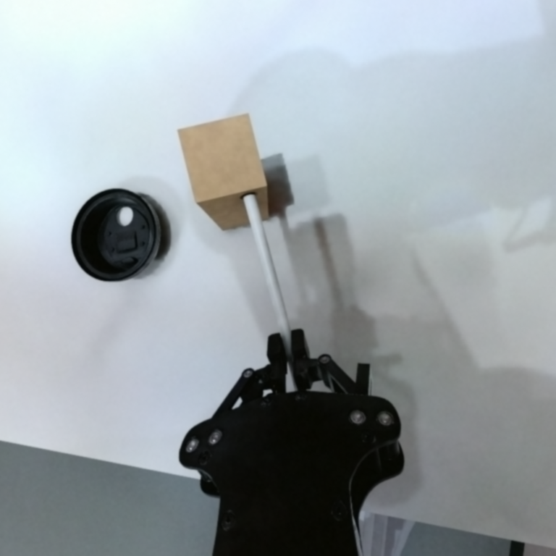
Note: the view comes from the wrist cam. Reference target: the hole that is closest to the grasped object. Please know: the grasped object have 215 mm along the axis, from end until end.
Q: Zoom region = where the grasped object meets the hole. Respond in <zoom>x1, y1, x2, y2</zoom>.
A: <zoom>180, 140, 280, 240</zoom>
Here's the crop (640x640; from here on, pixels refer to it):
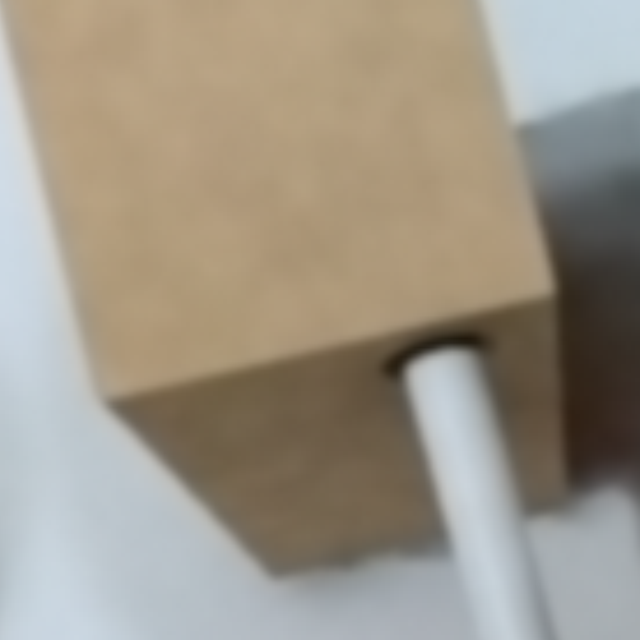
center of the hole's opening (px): [440, 357]
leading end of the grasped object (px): [442, 364]
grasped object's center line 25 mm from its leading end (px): [505, 603]
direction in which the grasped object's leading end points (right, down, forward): [-0.25, -0.97, 0.00]
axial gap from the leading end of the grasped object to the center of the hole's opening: 1.8 mm
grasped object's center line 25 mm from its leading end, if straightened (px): [502, 603]
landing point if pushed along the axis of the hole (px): [438, 347]
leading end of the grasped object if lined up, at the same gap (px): [444, 374]

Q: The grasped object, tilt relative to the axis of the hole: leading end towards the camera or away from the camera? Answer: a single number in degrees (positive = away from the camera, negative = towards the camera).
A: -1

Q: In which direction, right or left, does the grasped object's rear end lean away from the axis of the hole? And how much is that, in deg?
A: right, 1°

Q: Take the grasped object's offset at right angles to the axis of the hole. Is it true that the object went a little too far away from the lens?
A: No

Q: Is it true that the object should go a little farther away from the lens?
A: Yes
